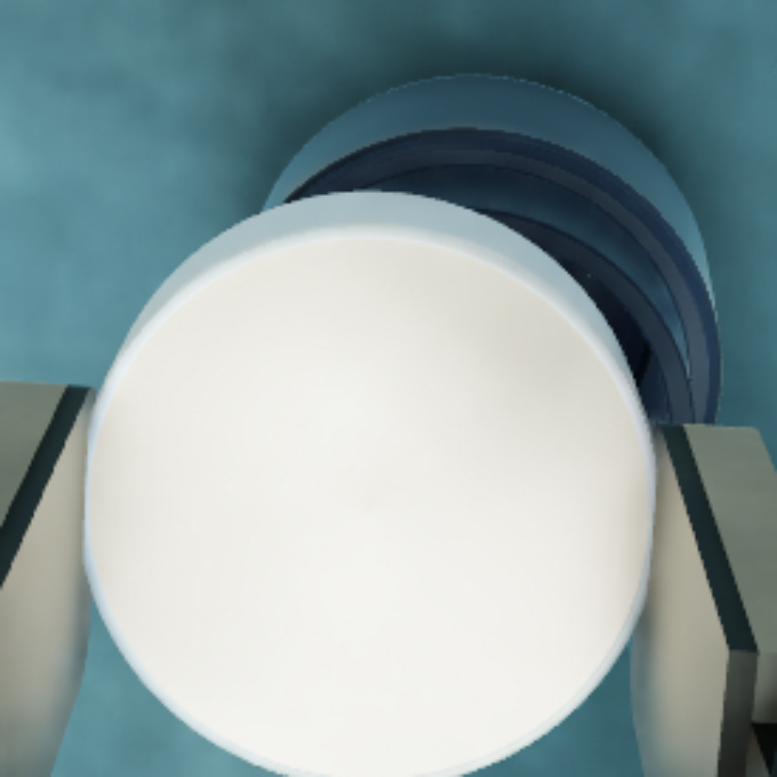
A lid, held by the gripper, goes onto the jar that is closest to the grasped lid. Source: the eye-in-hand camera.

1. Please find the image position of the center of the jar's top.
[460, 428]
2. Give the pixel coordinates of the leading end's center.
[370, 459]
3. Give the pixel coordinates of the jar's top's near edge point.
[497, 208]
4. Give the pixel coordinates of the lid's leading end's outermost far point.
[331, 715]
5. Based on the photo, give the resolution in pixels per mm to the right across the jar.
12.9
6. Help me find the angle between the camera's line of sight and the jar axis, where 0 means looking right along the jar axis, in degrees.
23.9
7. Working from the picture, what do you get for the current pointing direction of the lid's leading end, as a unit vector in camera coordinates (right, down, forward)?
[0.05, -0.14, 0.99]
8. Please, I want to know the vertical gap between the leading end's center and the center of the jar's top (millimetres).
10.6
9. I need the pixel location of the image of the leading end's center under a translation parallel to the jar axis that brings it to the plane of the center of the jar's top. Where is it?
[382, 402]
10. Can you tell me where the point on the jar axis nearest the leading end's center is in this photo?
[453, 486]
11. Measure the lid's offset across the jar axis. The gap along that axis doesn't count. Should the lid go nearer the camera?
No
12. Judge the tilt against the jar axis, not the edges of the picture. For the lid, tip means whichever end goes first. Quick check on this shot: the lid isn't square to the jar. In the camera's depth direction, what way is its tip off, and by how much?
Away from the camera, 7.6°
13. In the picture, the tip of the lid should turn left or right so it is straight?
right
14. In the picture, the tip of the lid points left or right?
left
